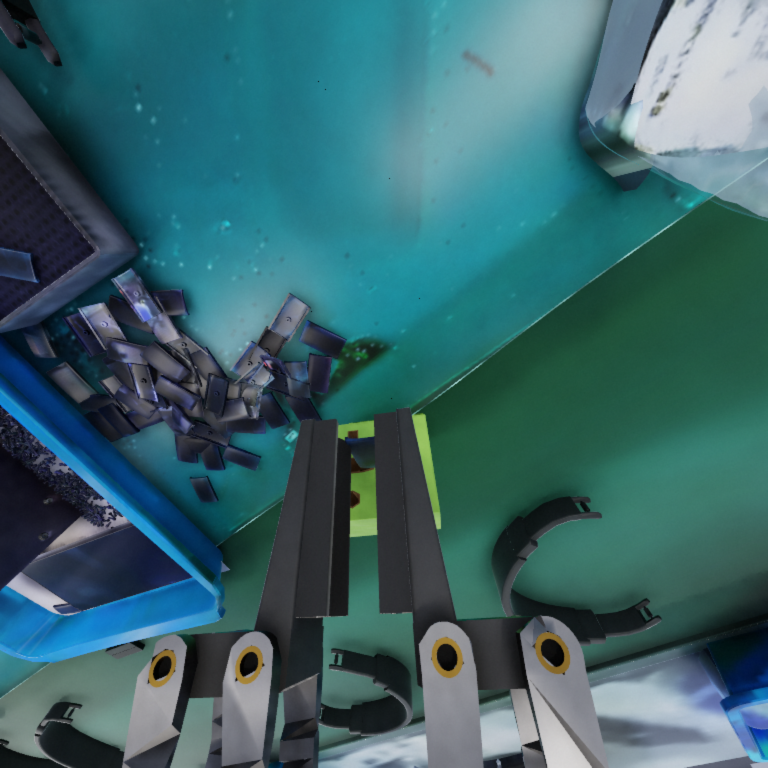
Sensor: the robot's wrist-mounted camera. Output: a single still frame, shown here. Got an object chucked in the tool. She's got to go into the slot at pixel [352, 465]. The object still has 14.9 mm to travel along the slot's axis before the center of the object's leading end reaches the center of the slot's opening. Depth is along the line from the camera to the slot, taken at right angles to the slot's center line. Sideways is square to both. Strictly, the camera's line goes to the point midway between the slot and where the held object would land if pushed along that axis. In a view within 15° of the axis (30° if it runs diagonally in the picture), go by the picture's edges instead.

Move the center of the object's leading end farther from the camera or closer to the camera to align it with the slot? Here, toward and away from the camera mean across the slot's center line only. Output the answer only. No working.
farther
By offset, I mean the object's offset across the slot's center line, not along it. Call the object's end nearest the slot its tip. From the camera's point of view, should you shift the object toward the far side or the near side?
The far side
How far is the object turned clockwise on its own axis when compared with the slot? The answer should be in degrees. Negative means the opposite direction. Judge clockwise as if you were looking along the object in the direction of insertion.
0.2
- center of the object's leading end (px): (376, 465)
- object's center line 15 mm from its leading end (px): (370, 451)
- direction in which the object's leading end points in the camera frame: [0.15, 0.58, 0.80]
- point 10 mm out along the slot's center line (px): (347, 457)
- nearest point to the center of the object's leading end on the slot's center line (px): (345, 453)
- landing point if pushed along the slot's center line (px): (382, 476)
